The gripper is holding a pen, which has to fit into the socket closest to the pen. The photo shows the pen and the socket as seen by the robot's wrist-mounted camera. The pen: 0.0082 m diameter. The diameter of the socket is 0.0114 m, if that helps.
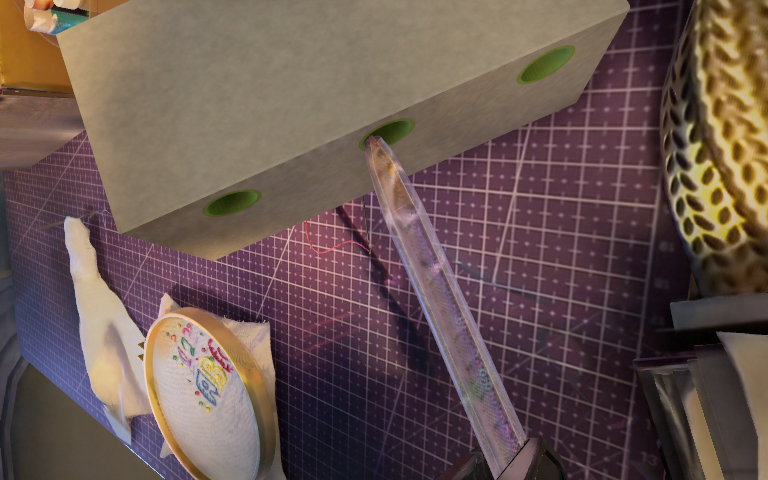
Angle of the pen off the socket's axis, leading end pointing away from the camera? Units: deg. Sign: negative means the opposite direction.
0
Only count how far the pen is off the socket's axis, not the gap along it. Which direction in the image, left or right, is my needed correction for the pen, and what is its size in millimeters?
Right, 3.3 mm
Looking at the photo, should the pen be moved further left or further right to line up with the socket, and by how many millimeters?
Further right, 3.3 mm
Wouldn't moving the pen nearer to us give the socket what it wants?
No
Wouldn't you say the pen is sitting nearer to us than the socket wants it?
Yes
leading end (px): (370, 135)
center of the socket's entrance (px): (387, 135)
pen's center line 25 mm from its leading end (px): (418, 246)
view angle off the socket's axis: 69°
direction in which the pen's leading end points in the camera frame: [-0.38, -0.90, 0.19]
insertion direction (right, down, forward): [-0.38, -0.90, 0.20]
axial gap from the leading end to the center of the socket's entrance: 2.3 mm
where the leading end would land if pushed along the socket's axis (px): (366, 126)
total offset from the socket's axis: 10.0 mm
